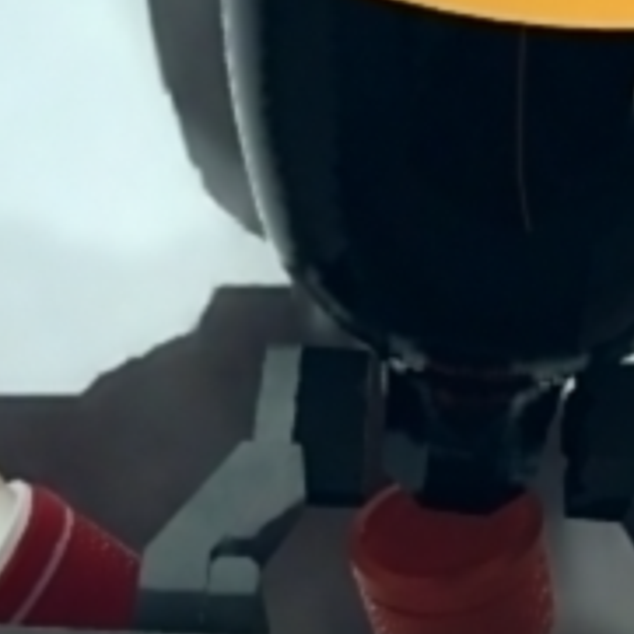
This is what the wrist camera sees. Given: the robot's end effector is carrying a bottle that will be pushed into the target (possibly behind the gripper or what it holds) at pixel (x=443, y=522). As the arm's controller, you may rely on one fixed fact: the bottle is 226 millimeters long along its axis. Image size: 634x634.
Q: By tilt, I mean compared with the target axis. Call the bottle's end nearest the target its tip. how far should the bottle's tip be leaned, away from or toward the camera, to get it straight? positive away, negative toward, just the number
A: -16.4°
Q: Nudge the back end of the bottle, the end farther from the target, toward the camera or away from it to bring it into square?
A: Away from it
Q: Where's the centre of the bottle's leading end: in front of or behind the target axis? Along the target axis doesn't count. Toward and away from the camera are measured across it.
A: Behind
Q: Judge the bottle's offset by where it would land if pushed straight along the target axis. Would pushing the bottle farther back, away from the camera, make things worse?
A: Yes
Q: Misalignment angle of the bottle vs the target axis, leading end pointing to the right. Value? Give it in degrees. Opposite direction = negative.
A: -12.9
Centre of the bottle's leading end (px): (460, 454)
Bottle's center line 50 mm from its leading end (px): (500, 176)
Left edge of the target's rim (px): (361, 540)
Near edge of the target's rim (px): (453, 575)
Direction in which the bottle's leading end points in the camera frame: [-0.05, 0.67, 0.74]
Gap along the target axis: 6.2 mm
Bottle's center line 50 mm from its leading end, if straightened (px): (395, 138)
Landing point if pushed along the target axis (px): (467, 487)
